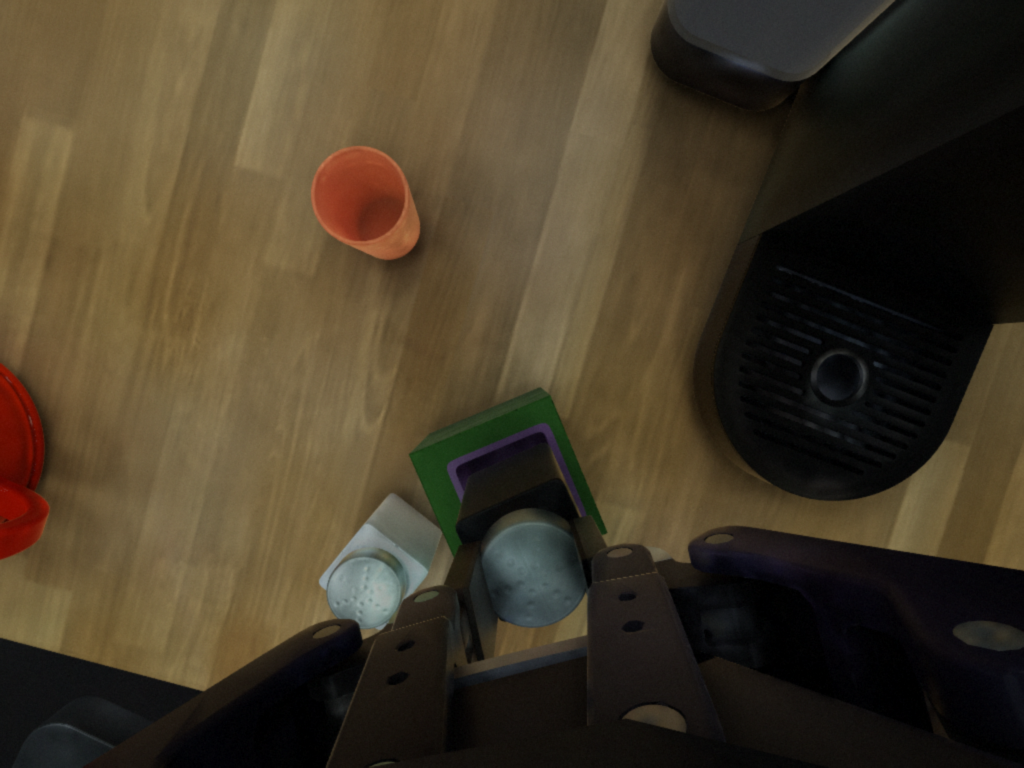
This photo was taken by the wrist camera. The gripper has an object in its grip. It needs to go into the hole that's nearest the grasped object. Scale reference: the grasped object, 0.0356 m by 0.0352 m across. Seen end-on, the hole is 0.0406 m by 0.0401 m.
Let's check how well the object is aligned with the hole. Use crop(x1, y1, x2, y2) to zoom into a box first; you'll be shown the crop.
crop(450, 370, 670, 590)
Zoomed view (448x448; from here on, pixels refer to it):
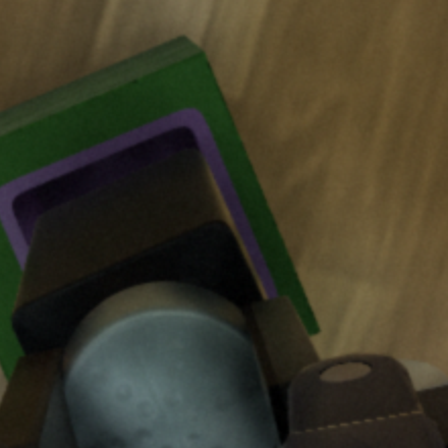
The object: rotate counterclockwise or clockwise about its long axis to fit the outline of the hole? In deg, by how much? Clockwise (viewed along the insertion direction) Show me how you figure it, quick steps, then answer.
Across its leading end, its midline runs from (69, 295) to (234, 221)
Matched to the hole, that would run from (68, 292) to (235, 224)
So it's rolled about 2° counterclockwise
Answer: Clockwise, 2°
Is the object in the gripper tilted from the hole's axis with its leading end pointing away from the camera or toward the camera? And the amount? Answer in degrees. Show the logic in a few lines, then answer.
If it were straight, the object would be seen about 16° from end-on
It's seen about 19° from end-on
Its rear end leans 19 - 16 = 3° away from the camera, so its leading end points toward the camera
Answer: Toward, 3°
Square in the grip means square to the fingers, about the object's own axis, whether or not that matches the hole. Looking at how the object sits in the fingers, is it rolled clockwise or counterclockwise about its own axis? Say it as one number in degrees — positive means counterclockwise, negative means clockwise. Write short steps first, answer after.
Across its leading end, its midline runs from (69, 295) to (234, 221)
Square in the fingers, that would run from (63, 279) to (239, 237)
So it's rolled about 11° counterclockwise
Answer: +11
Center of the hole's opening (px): (136, 249)
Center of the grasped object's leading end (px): (151, 258)
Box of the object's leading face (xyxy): [31, 141, 269, 372]
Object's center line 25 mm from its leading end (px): (156, 306)
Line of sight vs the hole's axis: 15°
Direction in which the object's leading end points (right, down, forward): [-0.01, -0.10, 0.99]
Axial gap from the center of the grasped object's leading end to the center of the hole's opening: 7.9 mm
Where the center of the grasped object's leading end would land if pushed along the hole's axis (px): (149, 247)
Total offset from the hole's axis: 2.7 mm
